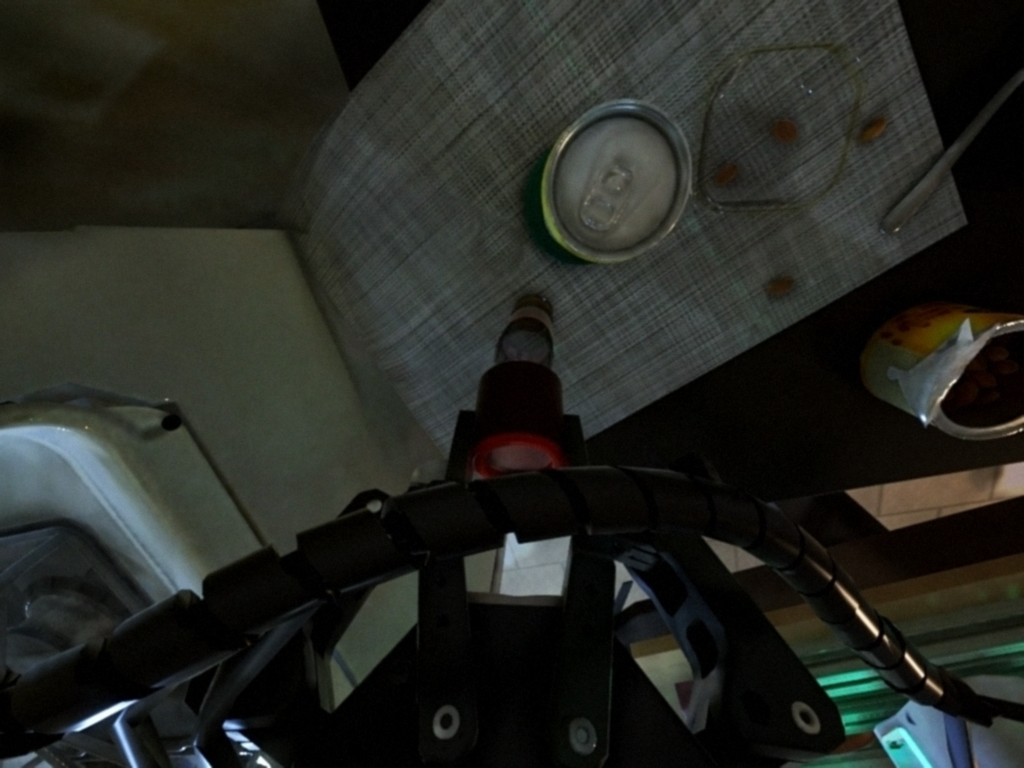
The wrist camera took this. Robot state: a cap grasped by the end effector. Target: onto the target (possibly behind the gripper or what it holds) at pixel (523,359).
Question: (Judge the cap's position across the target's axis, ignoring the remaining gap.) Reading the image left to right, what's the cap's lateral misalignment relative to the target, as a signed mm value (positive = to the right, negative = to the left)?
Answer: +0.8 mm
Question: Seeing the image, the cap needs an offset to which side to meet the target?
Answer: The left
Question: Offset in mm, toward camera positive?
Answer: -2.2 mm
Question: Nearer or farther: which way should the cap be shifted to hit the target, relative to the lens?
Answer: Nearer
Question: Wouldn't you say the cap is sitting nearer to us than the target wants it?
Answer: No
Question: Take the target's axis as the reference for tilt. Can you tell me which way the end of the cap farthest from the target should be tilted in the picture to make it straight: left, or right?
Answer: Left
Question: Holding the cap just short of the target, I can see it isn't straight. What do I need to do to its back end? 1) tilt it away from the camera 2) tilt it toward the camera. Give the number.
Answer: 2
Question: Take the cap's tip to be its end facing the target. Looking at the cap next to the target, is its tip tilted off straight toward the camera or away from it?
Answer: Its tip is tilted off toward the camera.
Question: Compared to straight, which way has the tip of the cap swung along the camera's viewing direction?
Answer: Toward the camera
